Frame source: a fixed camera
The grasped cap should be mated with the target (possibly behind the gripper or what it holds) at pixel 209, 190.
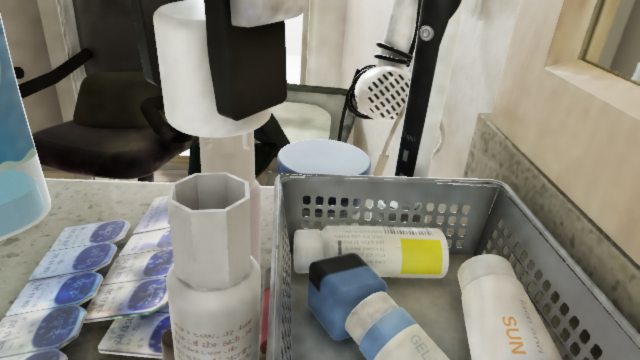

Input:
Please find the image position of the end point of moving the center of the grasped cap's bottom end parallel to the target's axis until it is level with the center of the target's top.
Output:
(222, 181)
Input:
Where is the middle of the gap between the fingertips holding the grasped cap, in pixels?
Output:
(213, 94)
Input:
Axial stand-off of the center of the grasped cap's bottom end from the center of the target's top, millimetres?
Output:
25 mm
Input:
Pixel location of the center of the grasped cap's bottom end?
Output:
(220, 116)
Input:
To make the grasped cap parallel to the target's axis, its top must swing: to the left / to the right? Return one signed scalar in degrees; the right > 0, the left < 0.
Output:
2
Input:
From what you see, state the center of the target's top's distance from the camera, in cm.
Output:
16.1 cm
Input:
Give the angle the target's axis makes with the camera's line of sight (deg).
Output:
60 degrees
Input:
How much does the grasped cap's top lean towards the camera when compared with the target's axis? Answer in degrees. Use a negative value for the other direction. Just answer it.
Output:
3
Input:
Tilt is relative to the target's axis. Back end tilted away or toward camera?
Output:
toward
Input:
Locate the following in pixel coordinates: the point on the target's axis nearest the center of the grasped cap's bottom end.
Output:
(205, 123)
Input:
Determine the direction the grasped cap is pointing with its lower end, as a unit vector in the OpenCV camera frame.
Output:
[-0.04, 0.84, 0.53]
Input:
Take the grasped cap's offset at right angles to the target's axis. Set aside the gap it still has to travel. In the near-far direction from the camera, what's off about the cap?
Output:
It's too far from the camera.
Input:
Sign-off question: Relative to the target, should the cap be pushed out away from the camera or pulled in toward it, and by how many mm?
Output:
In toward the camera, 6 mm
